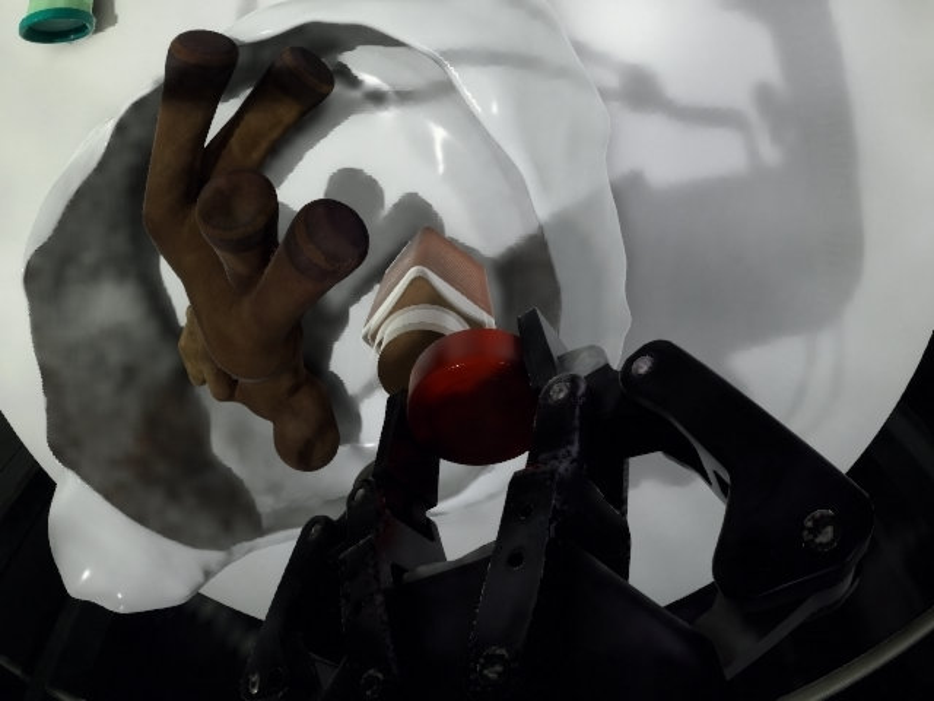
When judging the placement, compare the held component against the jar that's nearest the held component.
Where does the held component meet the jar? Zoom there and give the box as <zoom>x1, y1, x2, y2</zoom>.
<zoom>300, 180, 720, 600</zoom>
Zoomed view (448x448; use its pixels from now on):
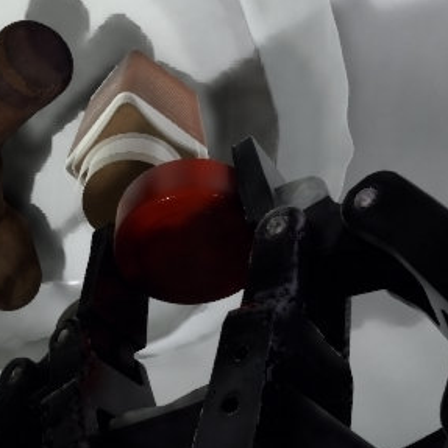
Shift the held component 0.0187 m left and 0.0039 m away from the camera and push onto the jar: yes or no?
No. Swing the held component's rear end 6 deg toward the camera, pivoting on its leading end. Then make that move, and push it straight on.
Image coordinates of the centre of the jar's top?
[130, 204]
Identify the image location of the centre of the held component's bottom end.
[190, 220]
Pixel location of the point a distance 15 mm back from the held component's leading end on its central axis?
[192, 255]
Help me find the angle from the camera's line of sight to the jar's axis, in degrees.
32 deg
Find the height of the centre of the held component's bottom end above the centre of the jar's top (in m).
0.0143 m
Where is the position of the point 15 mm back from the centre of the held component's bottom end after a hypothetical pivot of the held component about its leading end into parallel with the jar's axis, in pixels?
[193, 251]
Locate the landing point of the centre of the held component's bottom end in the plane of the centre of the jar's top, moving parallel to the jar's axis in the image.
[188, 195]
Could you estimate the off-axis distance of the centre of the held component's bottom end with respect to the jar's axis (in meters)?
0.0191 m
